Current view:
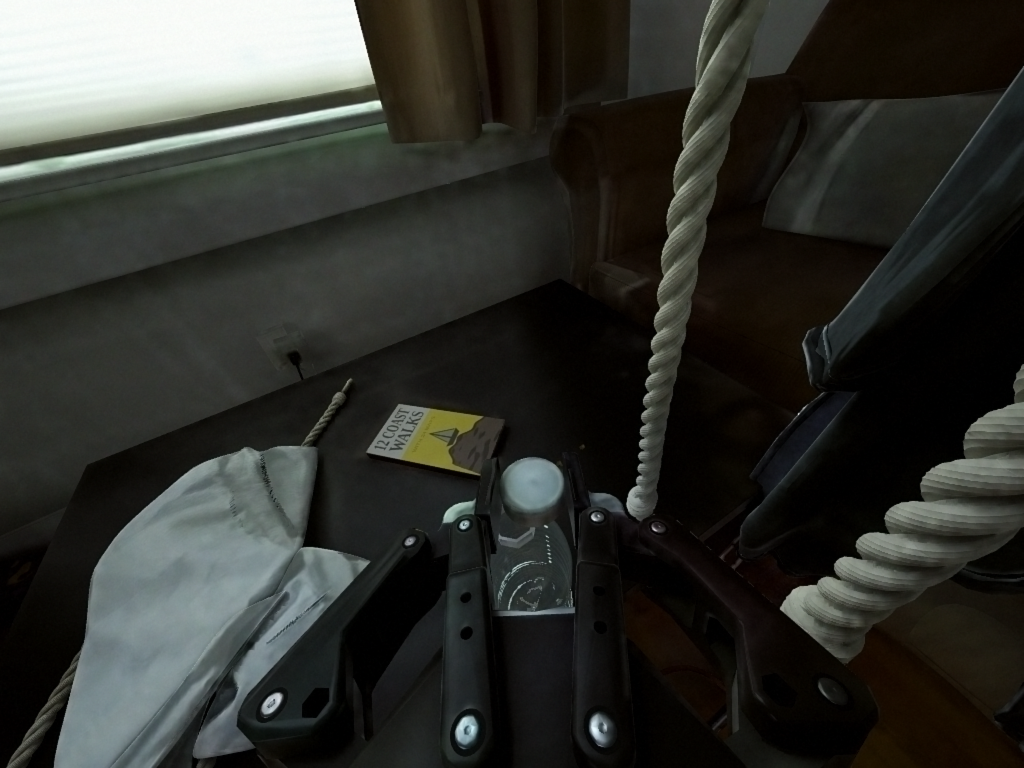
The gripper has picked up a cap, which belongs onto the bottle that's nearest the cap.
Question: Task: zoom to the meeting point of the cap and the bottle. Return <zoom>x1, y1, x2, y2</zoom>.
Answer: <zoom>460, 430, 620, 590</zoom>
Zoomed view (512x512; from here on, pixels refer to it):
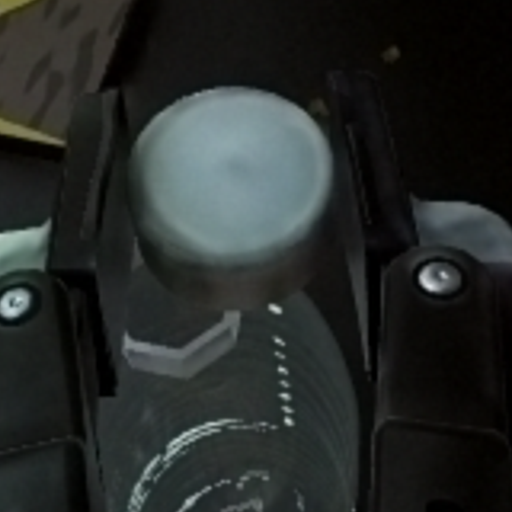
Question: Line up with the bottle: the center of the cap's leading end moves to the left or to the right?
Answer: left
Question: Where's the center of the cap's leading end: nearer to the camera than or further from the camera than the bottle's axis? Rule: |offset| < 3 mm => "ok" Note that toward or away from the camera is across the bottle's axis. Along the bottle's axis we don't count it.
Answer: nearer
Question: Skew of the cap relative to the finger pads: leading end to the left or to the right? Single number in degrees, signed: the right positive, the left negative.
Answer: +1
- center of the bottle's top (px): [169, 284]
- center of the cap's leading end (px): [235, 215]
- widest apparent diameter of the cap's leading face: 203 px
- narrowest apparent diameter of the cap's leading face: 181 px
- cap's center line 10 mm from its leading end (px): [228, 175]
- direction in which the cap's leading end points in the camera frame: [0.13, 0.77, 0.63]
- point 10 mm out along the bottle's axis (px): [162, 257]
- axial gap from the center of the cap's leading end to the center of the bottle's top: 28.2 mm
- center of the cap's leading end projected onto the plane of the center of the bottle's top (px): [248, 300]
